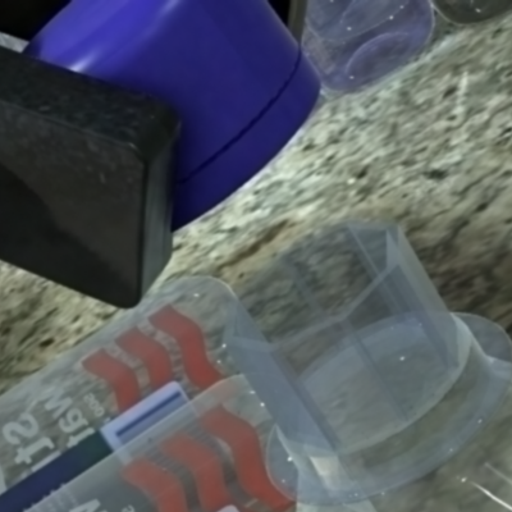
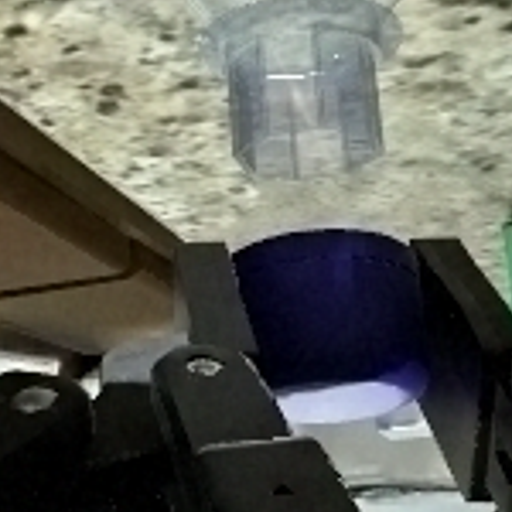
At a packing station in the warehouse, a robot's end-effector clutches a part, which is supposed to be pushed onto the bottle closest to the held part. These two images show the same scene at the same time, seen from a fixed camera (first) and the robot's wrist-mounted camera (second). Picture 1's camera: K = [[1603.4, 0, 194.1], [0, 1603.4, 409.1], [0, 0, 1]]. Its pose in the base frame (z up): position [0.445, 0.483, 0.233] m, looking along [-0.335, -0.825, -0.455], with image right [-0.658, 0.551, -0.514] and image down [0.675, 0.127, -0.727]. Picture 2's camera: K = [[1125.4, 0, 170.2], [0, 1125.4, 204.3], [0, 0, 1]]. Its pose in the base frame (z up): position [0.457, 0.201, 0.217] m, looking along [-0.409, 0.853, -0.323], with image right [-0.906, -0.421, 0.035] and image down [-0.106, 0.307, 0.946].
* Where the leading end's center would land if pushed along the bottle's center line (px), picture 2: (307, 150)
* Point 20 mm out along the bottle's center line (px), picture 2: (318, 279)
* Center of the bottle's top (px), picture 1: (309, 283)
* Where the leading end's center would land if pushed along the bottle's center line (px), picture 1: (295, 289)
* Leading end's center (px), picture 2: (316, 267)

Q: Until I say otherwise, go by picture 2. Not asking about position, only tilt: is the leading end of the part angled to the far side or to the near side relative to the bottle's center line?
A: Far side
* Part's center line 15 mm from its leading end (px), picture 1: (127, 49)

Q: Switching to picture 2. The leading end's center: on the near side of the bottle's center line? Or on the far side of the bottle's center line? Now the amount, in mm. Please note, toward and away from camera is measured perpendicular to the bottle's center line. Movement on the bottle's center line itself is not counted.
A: 2 mm to the near side
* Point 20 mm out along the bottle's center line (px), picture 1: (219, 141)
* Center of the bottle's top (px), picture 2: (308, 154)
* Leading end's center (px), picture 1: (211, 157)
